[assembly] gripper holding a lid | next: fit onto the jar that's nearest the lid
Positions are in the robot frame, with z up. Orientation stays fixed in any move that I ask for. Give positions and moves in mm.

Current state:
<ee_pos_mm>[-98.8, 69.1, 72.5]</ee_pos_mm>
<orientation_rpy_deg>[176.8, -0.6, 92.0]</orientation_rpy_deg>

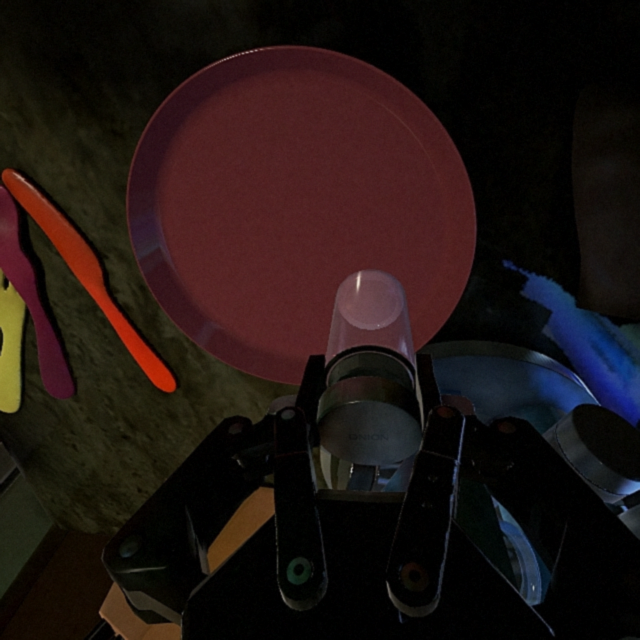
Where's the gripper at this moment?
[-98.8, 69.1, 72.5]
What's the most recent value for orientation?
[176.8, -0.6, 92.0]
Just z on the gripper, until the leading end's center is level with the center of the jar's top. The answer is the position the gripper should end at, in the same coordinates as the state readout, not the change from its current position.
[-98.8, 69.1, 69.3]
